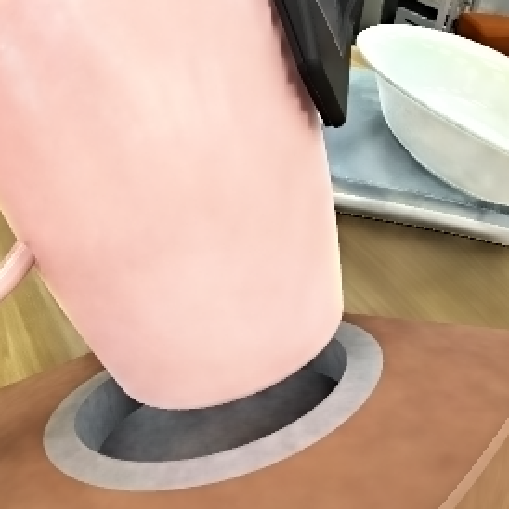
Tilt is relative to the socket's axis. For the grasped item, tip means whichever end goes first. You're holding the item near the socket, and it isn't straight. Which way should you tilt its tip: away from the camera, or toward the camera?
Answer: toward
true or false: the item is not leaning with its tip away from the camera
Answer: false
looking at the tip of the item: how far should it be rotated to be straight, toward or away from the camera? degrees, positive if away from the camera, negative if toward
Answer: -8°
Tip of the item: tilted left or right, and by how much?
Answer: Right by 6°
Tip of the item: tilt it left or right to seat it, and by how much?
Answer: Left by 6°
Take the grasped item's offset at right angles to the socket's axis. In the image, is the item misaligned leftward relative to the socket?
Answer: No
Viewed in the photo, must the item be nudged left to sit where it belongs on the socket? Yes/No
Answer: Yes
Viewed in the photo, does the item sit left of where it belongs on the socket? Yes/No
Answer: No
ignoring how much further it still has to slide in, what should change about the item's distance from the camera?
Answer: make it closer
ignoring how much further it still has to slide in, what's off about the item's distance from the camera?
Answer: it's too far
